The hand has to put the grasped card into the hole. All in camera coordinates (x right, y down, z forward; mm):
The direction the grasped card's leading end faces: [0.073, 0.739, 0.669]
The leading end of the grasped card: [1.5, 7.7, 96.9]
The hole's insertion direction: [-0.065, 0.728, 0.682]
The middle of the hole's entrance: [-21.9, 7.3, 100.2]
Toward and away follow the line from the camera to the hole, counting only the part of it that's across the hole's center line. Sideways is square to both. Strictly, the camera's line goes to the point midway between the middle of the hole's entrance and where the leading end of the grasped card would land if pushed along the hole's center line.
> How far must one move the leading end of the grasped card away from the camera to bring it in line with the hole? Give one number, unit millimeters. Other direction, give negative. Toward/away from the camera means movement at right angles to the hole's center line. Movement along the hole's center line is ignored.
4.5
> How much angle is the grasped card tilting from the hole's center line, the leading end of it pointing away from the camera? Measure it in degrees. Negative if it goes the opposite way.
-2
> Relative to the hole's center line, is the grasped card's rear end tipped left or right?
left
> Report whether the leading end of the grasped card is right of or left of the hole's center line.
right
